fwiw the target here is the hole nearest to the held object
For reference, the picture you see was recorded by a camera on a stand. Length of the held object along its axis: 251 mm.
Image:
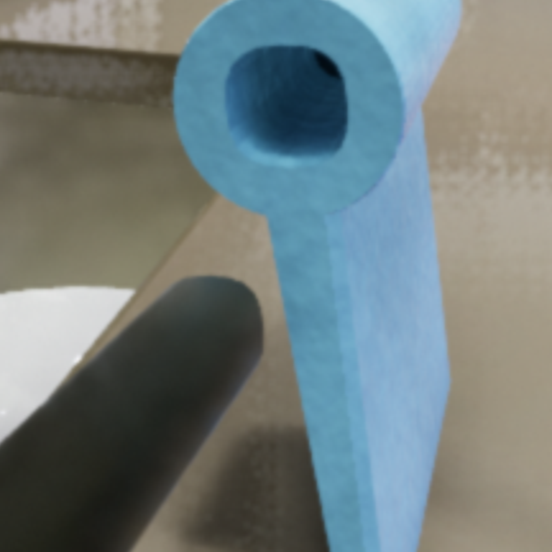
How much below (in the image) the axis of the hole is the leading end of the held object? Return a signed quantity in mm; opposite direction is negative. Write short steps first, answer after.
Leading end at (216, 322), hole at (286, 106)
Gap along the axis ≈ 26.2 mm
Pushed straight in, it lands at (298, 204)
Its miss has a component of 97.2 px toward the bottom of the picture
Scale that way ≈ 10.07 px/mm
Offset = 97.2 / 10.07 = 9.7 mm
So: 9.7
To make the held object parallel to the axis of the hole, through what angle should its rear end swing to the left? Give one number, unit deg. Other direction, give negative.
1
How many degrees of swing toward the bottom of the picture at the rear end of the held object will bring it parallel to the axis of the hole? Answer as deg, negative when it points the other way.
6
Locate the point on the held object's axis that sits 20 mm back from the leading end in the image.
(113, 442)
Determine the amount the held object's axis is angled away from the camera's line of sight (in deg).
25
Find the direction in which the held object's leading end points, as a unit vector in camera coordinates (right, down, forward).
[0.15, -0.05, 0.99]
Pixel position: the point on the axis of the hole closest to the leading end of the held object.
(198, 195)
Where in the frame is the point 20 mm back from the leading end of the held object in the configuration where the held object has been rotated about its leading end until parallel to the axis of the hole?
(108, 477)
